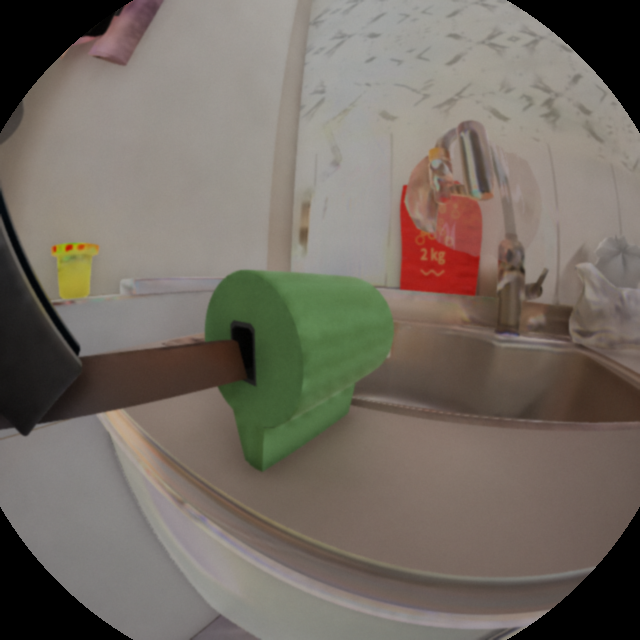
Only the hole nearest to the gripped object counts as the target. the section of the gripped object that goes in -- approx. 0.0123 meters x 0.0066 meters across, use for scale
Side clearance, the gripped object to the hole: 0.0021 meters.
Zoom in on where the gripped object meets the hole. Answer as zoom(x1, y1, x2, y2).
zoom(80, 260, 310, 490)
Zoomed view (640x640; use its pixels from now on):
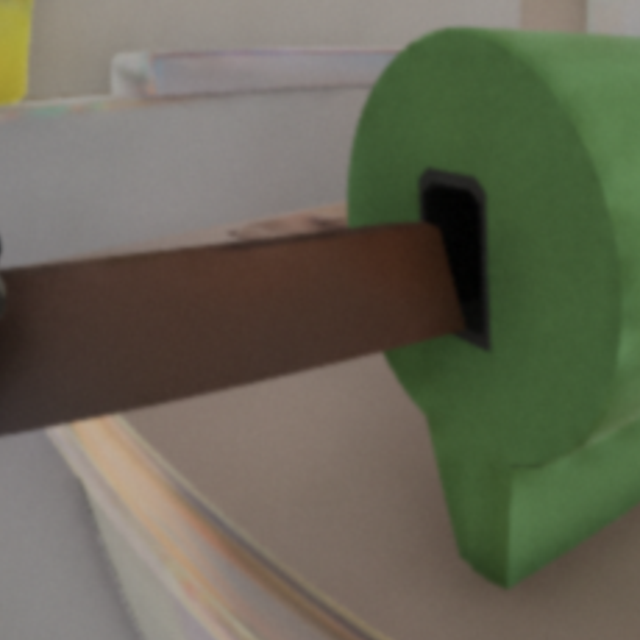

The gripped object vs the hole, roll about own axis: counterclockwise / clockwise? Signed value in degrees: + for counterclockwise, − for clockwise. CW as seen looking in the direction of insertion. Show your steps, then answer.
Across its leading end, its midline runs from [437, 221] to [466, 329]
Matched to the hole, that would run from [451, 219] to [452, 327]
So it's rolled about 25° counterclockwise
Final answer: 25

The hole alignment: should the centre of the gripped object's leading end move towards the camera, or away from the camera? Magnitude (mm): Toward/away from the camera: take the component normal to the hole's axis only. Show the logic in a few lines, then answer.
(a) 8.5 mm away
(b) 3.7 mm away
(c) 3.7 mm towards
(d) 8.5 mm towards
Leading end at [451, 275], hole at [452, 257]
Gap along the axis ≈ 3.2 mm
Pushed straight in, it lands at [474, 269]
Its miss has a component of 18.7 px towards the camera
Scale that way ≈ 5.07 px/mm
Offset = 18.7 / 5.07 = 3.7 mm
Final answer: b

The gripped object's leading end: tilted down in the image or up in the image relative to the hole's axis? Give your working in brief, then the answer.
Leading end at [451, 275]
30 mm back along its center line: [181, 325]
If it were straight, that would be at [184, 339]
The difference has a component of 14.0 px up in the image
At about 11.8 px/mm, that's 14.0 / 11.8 = 1.2 mm
Its back end leans asin(1.2 / 30) = 2° that way, so its leading end points down in the image
Final answer: Down

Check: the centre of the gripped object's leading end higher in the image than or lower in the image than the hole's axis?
Lower
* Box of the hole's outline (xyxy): [423, 181, 484, 333]
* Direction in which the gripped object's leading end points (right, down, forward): [0.60, -0.06, 0.80]
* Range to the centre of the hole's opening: 8.3 cm
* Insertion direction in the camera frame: [0.59, -0.10, 0.80]
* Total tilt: 2°
